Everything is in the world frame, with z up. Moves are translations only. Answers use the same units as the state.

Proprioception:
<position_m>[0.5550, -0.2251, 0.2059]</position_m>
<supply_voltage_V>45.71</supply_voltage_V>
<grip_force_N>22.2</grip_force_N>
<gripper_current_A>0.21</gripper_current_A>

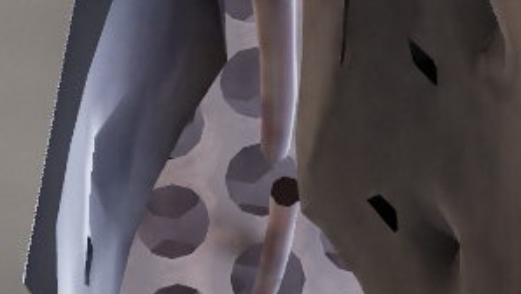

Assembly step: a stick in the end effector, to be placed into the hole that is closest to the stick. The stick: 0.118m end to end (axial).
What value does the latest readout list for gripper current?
0.21 A
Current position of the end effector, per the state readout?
[0.5550, -0.2251, 0.2059]
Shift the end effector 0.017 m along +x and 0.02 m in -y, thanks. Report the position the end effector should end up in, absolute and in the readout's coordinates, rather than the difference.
[0.5720, -0.2451, 0.2059]
